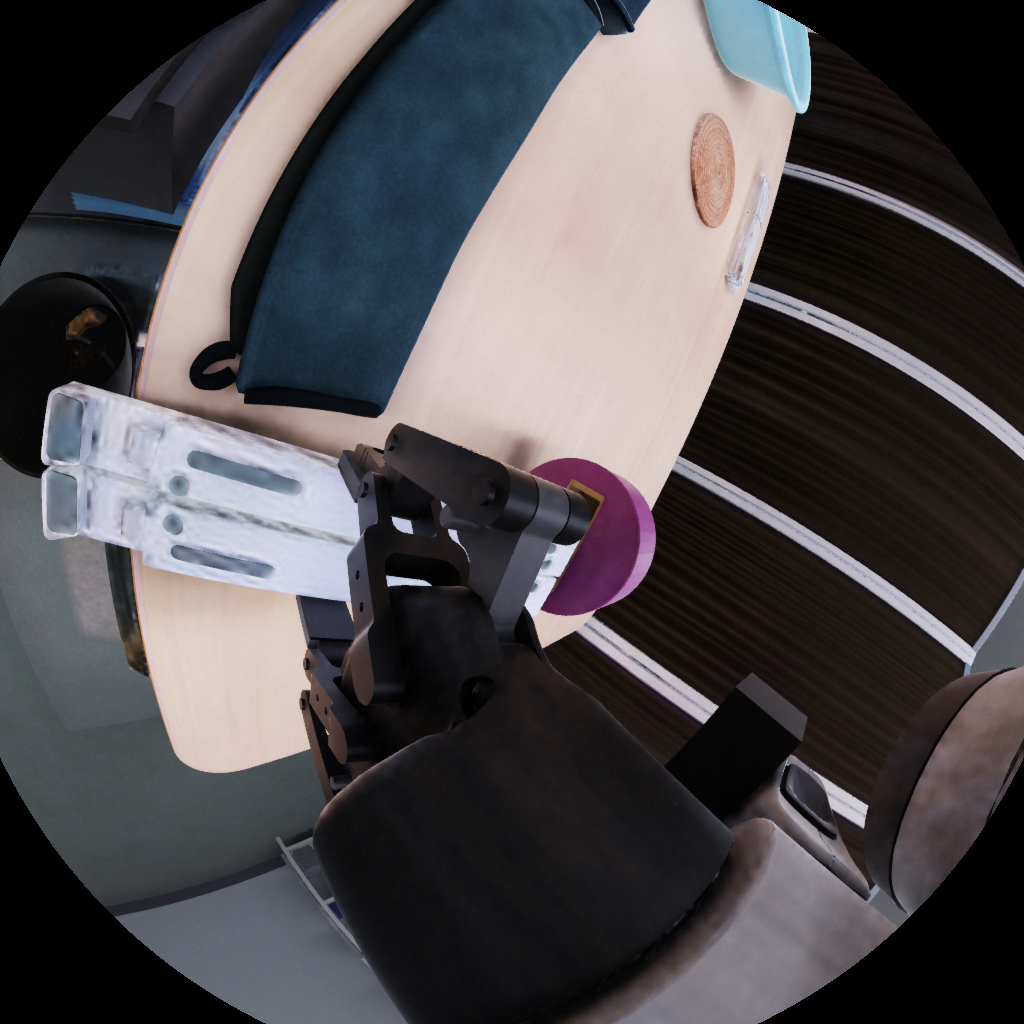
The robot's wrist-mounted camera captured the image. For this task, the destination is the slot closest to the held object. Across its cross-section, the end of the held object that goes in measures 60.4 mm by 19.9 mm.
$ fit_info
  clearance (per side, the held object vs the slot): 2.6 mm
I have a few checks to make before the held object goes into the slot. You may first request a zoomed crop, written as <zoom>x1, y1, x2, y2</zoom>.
<zoom>260, 370, 760, 870</zoom>
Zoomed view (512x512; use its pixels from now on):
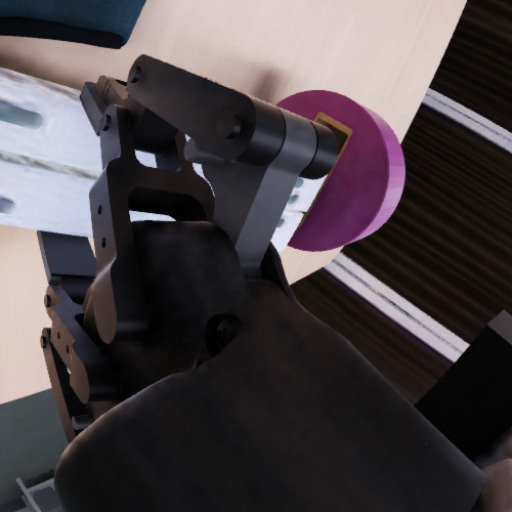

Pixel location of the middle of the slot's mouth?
[309, 170]

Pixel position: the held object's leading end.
[296, 206]

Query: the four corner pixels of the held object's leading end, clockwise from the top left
[309, 158], [329, 173], [282, 253], [266, 235]

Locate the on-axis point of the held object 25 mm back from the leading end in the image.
[268, 202]

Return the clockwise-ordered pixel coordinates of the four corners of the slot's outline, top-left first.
[318, 117], [349, 135], [300, 222], [273, 202]

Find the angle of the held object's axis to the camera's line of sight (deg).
42 degrees

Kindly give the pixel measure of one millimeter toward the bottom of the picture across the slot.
1.5

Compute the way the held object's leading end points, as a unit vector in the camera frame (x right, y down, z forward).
[0.72, 0.21, 0.66]

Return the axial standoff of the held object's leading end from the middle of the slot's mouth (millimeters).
11.0 mm

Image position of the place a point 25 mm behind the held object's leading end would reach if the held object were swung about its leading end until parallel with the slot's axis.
[275, 208]

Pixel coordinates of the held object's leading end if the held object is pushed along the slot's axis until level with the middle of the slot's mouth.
[304, 205]

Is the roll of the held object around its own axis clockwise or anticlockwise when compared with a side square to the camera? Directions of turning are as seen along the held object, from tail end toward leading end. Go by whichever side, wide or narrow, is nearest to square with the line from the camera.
Clockwise

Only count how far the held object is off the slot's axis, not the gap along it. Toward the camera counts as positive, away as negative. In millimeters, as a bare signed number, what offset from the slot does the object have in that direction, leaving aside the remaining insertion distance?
-4.6

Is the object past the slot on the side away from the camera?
Yes

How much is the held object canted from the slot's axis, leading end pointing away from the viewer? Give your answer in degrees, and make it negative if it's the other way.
-13

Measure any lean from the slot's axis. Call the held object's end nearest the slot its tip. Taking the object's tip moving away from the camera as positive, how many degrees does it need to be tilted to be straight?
13°

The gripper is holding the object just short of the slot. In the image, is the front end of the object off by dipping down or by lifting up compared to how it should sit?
down

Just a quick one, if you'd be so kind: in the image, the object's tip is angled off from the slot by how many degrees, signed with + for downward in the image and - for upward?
+9°
